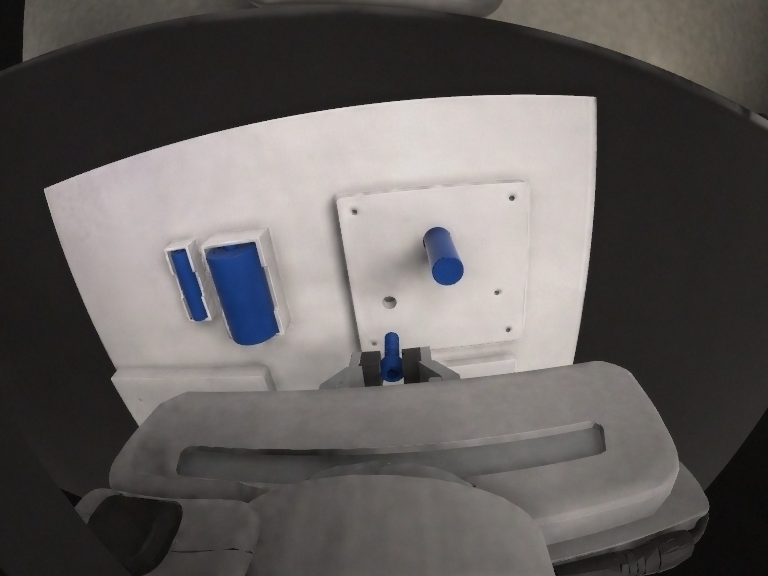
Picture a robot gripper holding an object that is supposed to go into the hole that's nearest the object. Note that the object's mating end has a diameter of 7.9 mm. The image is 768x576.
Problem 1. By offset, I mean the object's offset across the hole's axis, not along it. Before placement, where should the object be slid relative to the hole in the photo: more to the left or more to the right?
It should be slid more to the left.
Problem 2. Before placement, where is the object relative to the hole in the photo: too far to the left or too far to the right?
It's too far to the right.
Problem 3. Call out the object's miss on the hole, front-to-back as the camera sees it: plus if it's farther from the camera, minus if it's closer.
+3.3 mm
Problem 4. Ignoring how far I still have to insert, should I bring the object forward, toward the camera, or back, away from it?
I should bring it forward.
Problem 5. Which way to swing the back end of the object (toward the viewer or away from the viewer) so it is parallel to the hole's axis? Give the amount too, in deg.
Toward, 7 degrees
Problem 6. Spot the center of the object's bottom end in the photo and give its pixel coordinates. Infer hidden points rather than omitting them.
(391, 337)
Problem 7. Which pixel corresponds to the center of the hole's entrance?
(389, 302)
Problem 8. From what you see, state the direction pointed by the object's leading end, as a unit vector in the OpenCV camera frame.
[0.00, -0.57, 0.82]
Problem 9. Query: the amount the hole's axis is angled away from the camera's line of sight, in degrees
30 degrees
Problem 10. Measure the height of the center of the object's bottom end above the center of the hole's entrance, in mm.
32.8 mm
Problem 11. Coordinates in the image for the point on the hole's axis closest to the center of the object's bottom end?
(389, 332)
